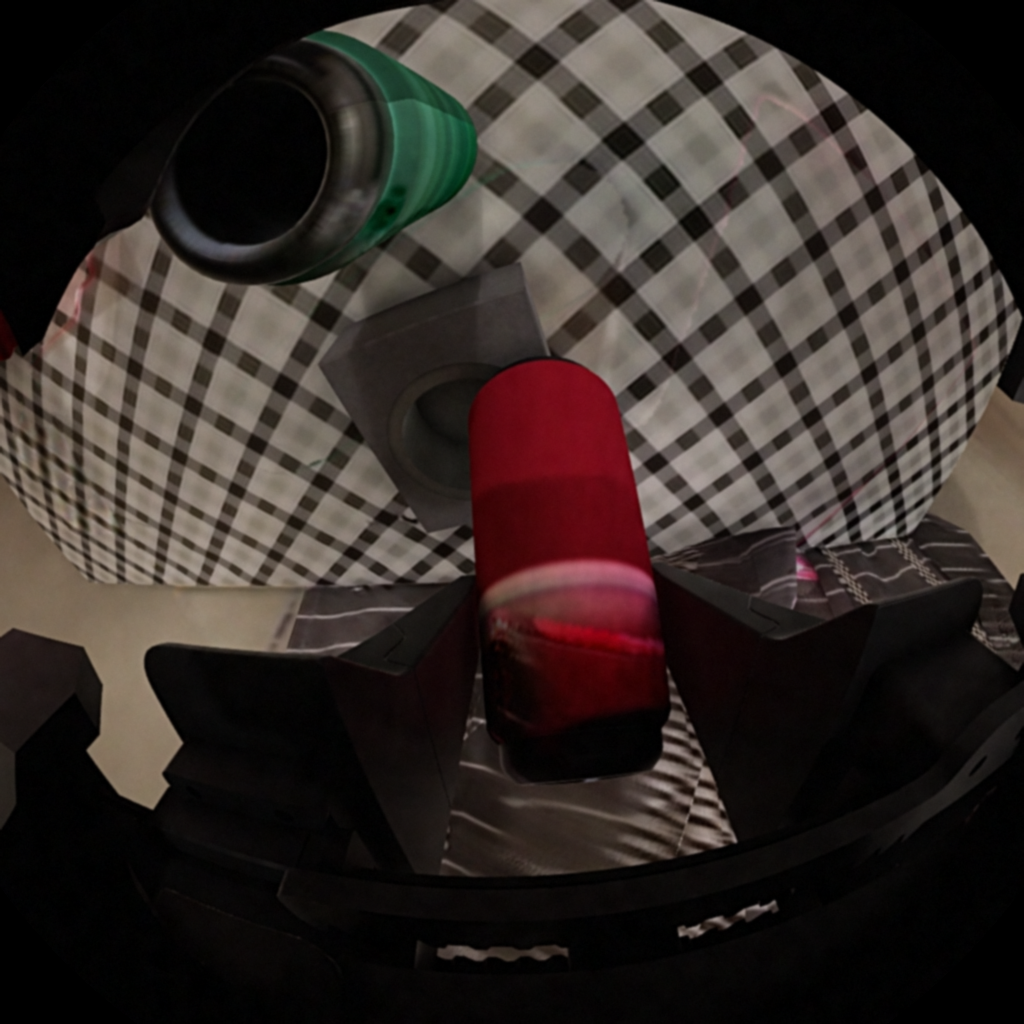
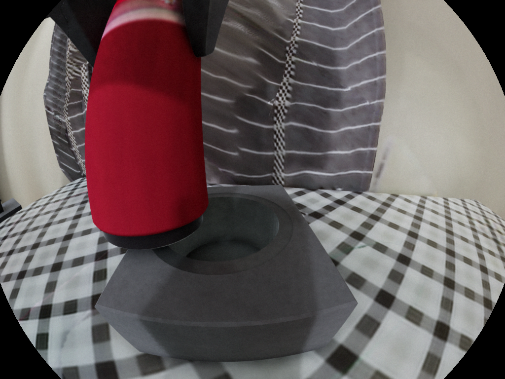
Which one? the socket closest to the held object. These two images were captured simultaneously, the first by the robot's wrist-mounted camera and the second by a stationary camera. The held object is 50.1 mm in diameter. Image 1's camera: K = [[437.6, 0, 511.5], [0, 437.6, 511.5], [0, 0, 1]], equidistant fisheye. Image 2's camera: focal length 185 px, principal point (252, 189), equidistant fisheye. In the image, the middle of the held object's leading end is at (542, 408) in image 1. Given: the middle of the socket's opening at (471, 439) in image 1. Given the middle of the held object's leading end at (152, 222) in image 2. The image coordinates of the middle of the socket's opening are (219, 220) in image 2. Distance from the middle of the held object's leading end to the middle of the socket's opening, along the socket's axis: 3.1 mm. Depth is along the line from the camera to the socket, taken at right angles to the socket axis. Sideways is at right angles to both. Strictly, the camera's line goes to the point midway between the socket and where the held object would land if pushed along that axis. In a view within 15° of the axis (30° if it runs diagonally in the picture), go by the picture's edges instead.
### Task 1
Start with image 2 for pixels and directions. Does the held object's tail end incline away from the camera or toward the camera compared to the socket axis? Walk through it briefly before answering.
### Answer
Leading end at (152, 222)
50 mm back along its center line: (144, 100)
If it were straight, that would be at (134, 99)
The difference has a component of 2.9 px away from the camera
At about 0.54 px/mm, that's 2.9 / 0.54 = 5.4 mm
Its tail end leans asin(5.4 / 50) = 6° that way, so its leading end points toward the camera
So: away
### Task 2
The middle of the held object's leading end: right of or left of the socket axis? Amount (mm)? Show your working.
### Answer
Leading end at (152, 222), socket at (219, 220)
Gap along the axis ≈ 3.1 mm
Pushed straight in, it lands at (154, 229)
Its miss has a component of 66.6 px left
Scale that way ≈ 2.26 px/mm
Offset = 66.6 / 2.26 = 29.5 mm
So: left, 29.5 mm
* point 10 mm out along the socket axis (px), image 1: (470, 456)
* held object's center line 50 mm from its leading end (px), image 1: (557, 527)
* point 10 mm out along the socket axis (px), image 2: (218, 200)
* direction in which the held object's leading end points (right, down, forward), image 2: [-0.01, 0.97, 0.26]
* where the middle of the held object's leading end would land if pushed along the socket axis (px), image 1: (541, 403)
